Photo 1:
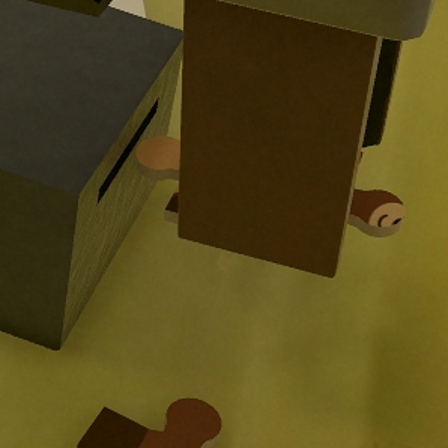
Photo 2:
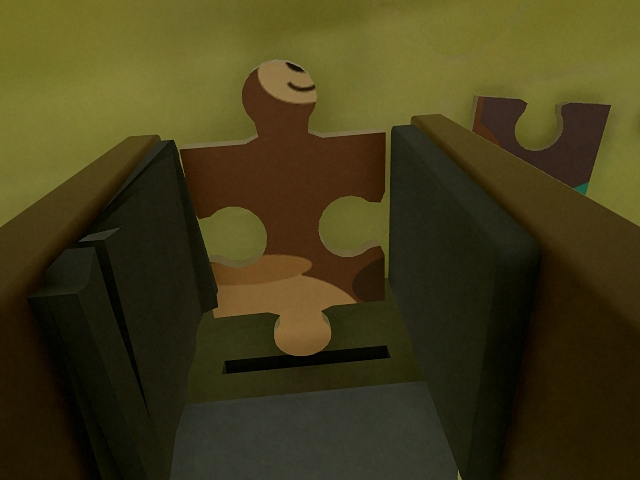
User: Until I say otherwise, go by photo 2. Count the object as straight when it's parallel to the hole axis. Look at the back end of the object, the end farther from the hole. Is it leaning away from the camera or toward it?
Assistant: Toward it
